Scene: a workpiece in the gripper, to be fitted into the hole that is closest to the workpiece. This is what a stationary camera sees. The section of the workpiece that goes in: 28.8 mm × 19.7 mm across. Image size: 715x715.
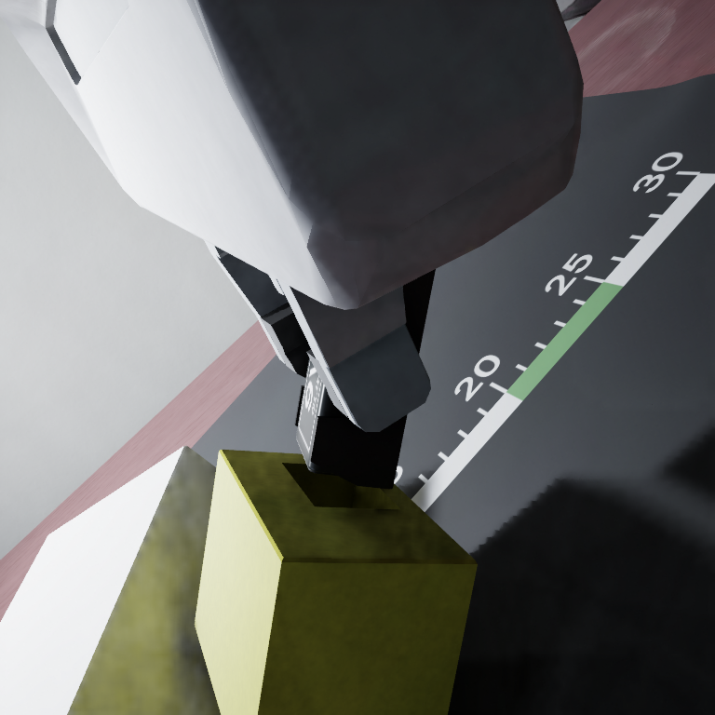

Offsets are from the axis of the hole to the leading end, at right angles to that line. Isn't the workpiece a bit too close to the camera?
Yes
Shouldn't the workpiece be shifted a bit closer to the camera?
No
